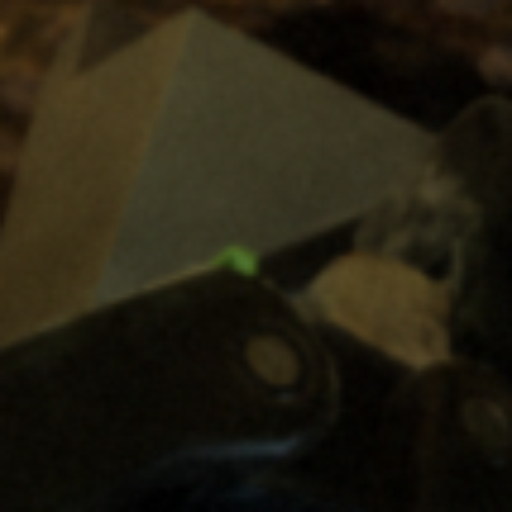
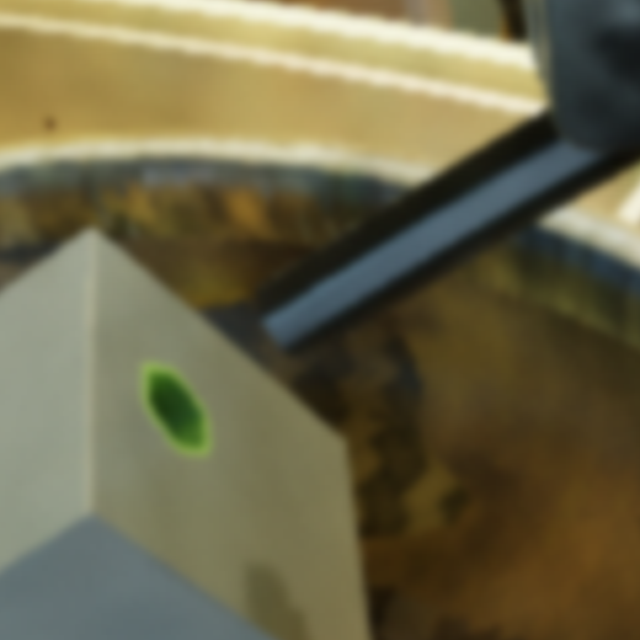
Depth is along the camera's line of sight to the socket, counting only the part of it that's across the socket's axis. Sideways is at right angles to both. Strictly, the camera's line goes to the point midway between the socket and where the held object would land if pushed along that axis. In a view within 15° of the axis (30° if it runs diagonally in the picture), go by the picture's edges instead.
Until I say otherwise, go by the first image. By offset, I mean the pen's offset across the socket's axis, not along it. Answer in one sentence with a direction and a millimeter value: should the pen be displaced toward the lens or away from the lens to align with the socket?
It should be displaced 1.6 mm away from the lens.
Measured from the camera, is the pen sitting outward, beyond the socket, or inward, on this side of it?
Inward
